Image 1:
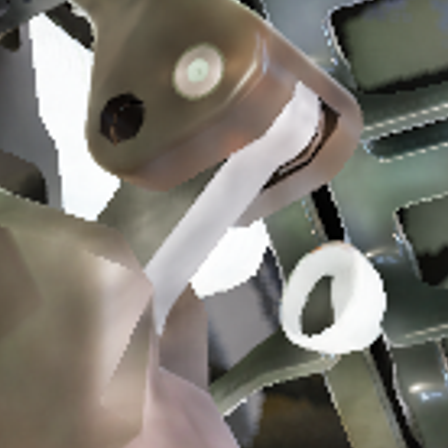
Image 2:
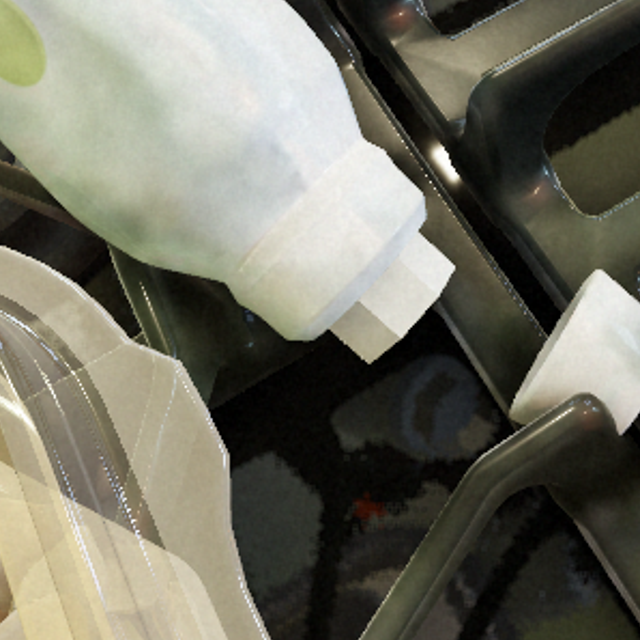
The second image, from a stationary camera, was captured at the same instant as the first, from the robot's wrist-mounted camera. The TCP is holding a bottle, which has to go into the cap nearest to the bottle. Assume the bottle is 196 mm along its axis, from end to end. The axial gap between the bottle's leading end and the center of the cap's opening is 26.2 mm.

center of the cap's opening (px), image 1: (318, 291)
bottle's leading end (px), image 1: (229, 244)
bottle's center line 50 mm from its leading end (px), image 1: (118, 186)
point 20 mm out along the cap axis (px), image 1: (269, 259)
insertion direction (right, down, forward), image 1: [0.75, 0.53, 0.40]
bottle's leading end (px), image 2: (408, 313)
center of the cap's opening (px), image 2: (551, 341)
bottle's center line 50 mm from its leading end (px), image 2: (209, 131)
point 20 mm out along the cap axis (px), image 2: (459, 285)
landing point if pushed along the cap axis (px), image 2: (523, 384)
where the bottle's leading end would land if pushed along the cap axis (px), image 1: (293, 284)

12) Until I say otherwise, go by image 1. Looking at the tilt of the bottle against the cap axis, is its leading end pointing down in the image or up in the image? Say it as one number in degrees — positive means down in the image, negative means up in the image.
-3

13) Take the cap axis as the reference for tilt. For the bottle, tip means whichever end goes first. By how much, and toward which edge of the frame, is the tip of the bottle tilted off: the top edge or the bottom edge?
3° toward the top edge

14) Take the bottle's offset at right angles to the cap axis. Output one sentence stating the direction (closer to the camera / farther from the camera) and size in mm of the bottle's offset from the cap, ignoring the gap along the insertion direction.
The bottle is 11.7 mm farther from the camera.

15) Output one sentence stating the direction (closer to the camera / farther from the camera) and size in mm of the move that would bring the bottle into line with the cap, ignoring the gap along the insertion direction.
Move it 11.7 mm closer to the camera.

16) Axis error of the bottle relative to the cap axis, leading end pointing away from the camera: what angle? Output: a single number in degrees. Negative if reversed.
19

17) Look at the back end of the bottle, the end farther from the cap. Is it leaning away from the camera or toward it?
Toward it

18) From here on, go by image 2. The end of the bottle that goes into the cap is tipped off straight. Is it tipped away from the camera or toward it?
away

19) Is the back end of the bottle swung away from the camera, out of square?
No

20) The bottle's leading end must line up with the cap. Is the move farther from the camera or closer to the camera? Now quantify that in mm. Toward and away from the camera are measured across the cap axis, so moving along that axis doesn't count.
closer, 7.1 mm

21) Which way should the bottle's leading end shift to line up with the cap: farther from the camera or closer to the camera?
closer
